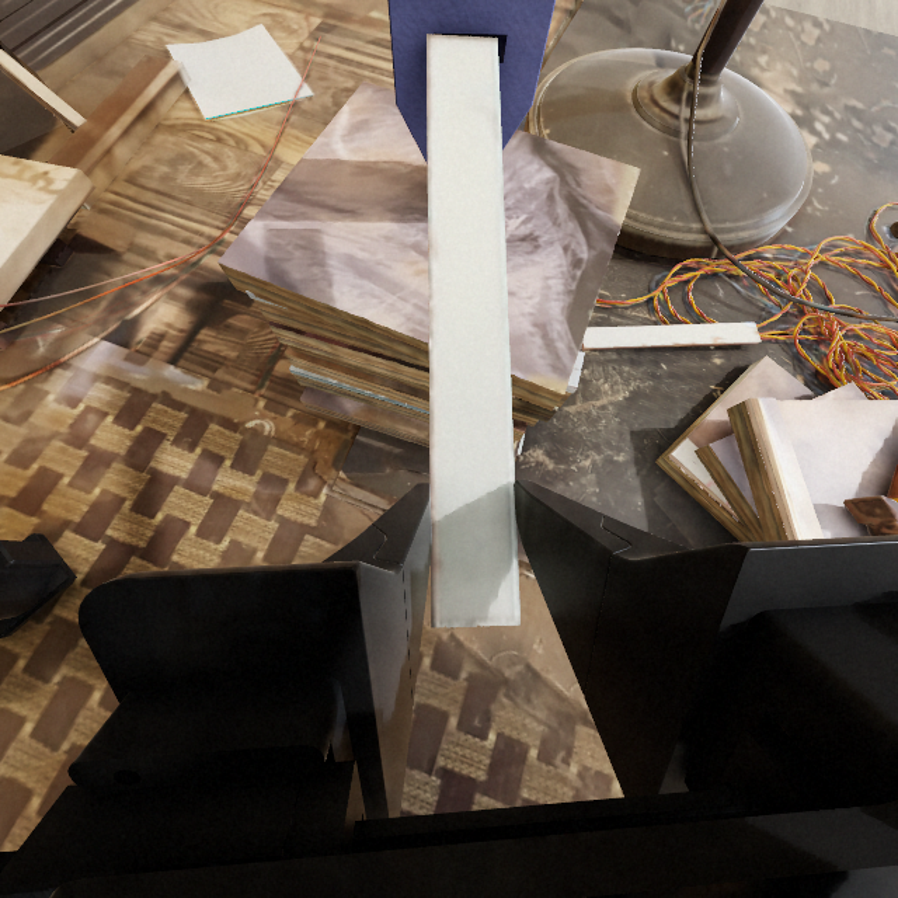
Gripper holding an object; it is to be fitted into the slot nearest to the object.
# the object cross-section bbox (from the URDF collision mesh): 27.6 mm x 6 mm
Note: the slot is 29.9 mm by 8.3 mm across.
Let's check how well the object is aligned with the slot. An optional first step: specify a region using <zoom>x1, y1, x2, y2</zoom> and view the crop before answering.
<zoom>290, 0, 660, 370</zoom>
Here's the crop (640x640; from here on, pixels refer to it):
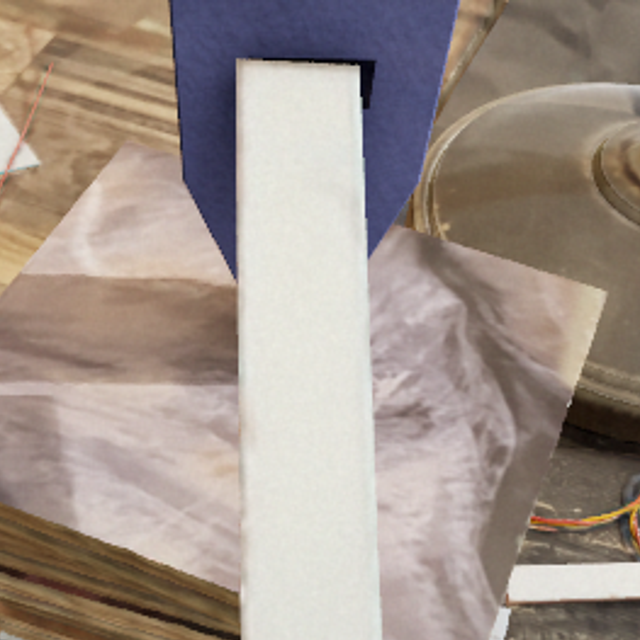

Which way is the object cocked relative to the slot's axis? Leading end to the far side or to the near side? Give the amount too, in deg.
9 degrees to the near side

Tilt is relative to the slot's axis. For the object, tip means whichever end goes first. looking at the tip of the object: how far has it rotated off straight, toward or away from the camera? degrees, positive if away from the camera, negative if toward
-9°

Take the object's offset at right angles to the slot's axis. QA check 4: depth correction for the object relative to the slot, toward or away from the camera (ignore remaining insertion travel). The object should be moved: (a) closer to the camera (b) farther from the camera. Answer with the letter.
b

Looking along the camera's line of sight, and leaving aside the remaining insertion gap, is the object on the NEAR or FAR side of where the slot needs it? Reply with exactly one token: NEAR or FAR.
NEAR

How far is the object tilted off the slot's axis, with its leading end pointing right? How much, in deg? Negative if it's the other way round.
7

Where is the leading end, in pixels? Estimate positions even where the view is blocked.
(296, 79)

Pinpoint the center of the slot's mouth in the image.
(310, 84)

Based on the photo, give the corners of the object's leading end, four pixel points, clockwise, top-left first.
(235, 58), (359, 65), (354, 99), (236, 93)

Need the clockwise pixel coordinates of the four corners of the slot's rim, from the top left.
(248, 57), (376, 59), (369, 109), (247, 107)

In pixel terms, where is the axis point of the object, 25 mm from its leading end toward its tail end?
(298, 173)

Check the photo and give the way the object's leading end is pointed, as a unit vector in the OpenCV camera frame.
[-0.02, -0.99, 0.12]

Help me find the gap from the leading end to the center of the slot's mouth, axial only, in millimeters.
7.2

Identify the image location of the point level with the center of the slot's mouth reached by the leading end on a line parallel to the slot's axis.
(293, 61)

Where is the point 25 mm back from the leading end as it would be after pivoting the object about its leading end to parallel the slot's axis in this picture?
(308, 147)
